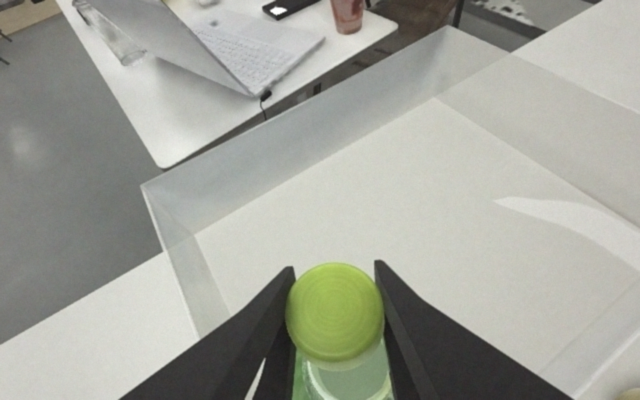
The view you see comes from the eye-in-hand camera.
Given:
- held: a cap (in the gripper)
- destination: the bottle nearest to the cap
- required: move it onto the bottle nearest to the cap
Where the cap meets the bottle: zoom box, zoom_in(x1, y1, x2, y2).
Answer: zoom_in(220, 140, 480, 400)
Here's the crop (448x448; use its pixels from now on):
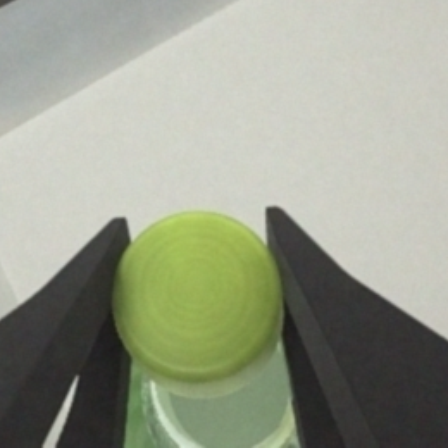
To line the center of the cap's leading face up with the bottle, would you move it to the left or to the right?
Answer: right
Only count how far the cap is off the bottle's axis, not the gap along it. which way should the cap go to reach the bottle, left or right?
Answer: right
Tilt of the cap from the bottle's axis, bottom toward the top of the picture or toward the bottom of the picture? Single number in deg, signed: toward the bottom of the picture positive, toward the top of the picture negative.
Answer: 5.2
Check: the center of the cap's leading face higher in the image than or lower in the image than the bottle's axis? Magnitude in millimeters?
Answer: higher, 9.7 mm
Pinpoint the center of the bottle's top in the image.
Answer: [222, 367]
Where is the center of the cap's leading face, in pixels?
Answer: [200, 308]
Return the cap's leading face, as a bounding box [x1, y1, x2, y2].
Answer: [122, 233, 283, 399]
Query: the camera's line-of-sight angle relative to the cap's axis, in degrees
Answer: 18.8 degrees
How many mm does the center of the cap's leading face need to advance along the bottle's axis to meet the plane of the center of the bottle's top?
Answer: Unclear from nearly end-on: about 0 to 5 mm. A side view would help.
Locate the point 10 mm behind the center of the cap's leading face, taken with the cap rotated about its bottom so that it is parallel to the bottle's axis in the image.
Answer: [195, 294]
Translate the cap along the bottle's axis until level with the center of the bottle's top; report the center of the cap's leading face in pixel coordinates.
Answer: [202, 312]
